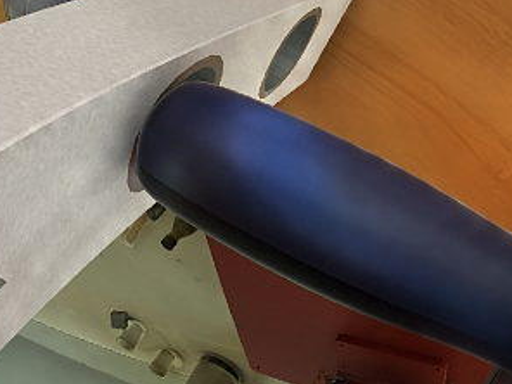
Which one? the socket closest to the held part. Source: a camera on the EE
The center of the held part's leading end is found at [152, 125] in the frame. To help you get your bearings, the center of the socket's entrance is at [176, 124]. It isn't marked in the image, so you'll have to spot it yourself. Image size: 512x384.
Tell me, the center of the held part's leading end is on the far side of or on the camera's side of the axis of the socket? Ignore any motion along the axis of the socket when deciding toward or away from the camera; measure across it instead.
Camera's side
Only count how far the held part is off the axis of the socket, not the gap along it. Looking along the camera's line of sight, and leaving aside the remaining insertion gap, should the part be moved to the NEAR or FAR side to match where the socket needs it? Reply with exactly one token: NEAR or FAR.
FAR
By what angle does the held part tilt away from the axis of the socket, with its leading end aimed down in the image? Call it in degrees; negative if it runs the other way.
7
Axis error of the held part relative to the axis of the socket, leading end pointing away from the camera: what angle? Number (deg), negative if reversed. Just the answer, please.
0
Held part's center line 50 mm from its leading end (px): [350, 226]
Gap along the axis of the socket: 1.6 mm
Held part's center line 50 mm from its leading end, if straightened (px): [336, 250]
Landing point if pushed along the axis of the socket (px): [147, 122]
